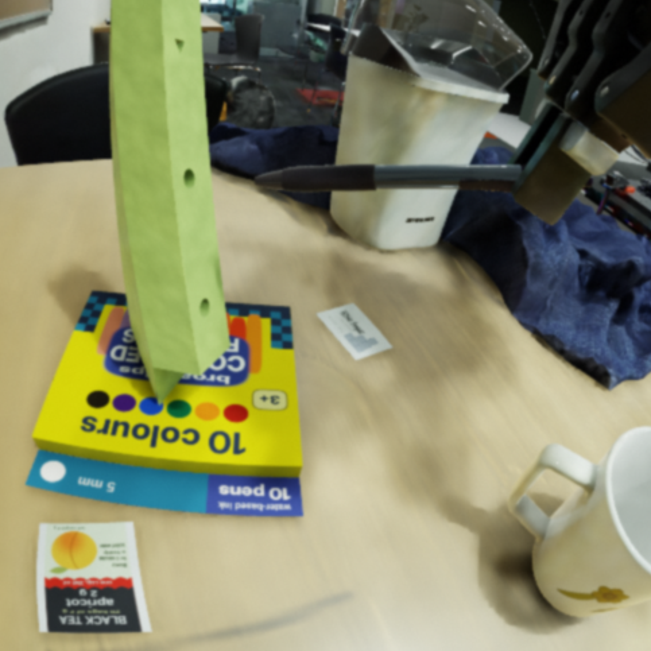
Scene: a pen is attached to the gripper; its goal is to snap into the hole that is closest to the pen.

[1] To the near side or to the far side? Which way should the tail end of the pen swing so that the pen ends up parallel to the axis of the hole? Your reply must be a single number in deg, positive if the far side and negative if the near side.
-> 0
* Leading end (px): (255, 181)
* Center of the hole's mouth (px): (189, 178)
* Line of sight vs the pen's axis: 65°
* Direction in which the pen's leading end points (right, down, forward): [-0.95, -0.02, 0.32]
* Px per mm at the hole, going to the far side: 1.1
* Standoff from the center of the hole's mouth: 34 mm
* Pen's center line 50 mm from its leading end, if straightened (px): (368, 177)
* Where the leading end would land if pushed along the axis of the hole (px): (190, 184)
